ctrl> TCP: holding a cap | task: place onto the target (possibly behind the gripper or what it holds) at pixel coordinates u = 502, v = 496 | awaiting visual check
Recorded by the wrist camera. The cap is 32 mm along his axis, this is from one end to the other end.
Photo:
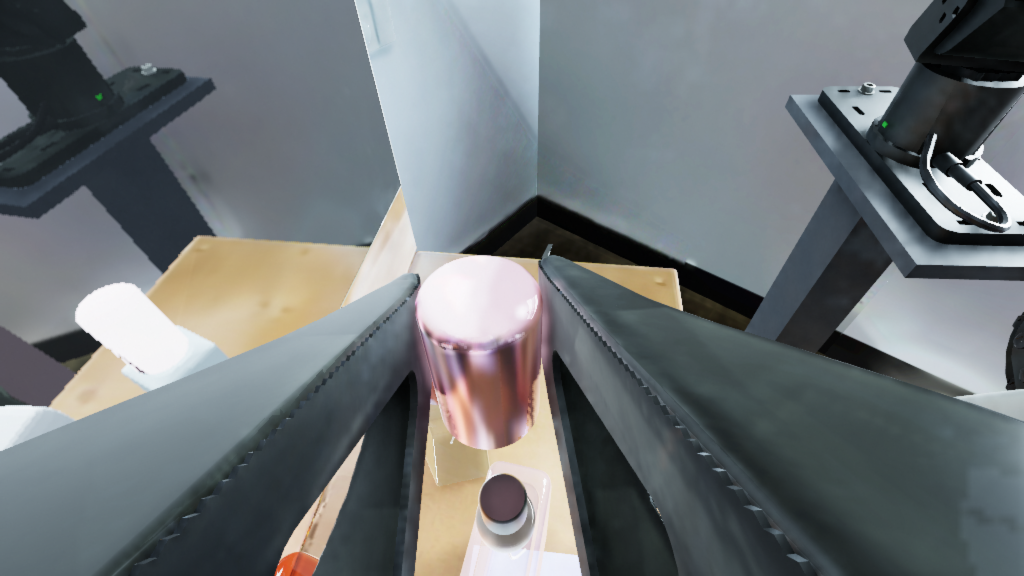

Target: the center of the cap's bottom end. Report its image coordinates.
[490, 403]

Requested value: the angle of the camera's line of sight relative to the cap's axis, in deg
31

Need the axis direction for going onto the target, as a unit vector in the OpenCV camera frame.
[0.03, 0.67, 0.74]

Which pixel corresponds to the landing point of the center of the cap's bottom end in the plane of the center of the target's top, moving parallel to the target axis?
[498, 465]

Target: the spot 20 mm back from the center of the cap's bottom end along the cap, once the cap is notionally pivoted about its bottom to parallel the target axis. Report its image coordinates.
[482, 344]

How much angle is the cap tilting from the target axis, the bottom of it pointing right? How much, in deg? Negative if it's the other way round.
-1

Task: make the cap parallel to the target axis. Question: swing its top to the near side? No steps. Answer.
Yes

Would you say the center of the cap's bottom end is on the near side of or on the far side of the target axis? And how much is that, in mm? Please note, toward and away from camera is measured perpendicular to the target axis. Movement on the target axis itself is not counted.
7.3 mm to the far side

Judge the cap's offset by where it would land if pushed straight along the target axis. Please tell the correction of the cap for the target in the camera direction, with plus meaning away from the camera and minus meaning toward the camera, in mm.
-7.3 mm
